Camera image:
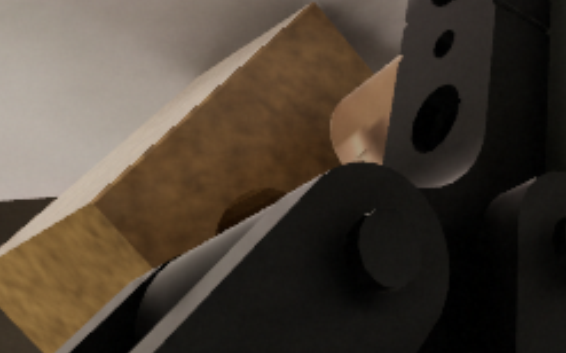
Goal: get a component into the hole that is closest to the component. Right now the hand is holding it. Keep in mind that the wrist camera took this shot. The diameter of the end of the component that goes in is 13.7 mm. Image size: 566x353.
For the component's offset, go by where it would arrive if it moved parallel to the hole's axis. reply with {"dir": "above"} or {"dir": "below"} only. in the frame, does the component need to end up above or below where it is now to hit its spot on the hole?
{"dir": "below"}
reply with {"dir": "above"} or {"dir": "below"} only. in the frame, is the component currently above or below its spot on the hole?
{"dir": "above"}
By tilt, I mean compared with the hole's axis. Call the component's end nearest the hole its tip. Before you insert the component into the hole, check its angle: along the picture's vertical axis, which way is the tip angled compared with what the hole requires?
Down
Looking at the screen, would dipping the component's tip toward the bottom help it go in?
No
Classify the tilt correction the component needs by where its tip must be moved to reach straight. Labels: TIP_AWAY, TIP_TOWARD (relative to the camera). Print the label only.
TIP_AWAY
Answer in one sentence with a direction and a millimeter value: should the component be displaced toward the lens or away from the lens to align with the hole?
It should be displaced 15 mm toward the lens.
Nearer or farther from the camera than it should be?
farther
